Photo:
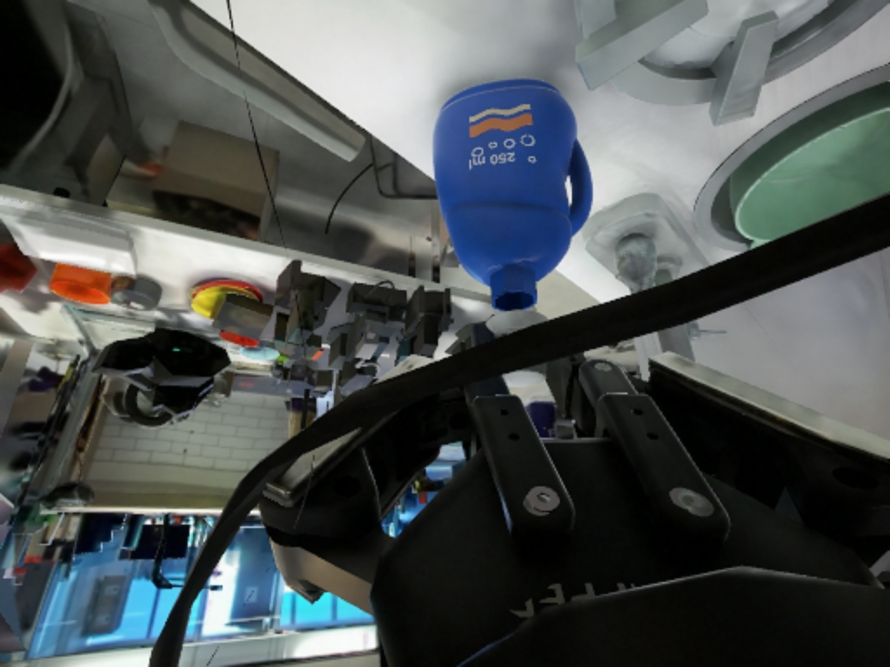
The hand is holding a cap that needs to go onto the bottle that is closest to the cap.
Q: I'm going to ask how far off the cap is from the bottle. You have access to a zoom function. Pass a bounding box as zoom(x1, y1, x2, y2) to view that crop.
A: zoom(430, 230, 610, 410)
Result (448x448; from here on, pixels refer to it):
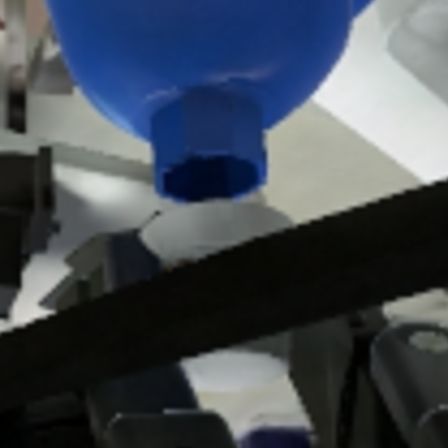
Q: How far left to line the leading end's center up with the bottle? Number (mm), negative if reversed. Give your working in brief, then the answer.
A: Leading end at (217, 233), bottle at (210, 179)
Gap along the axis ≈ 12.1 mm
Pushed straight on, it lands at (210, 168)
Its miss has a component of 1.1 px right
Scale that way ≈ 6.08 px/mm
Offset = 1.1 / 6.08 = 0.2 mm
=> 0.2
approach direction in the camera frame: [-0.02, -0.91, 0.42]
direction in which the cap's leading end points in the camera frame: [0.00, -0.91, 0.41]
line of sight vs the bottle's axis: 62°
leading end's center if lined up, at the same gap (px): (216, 244)
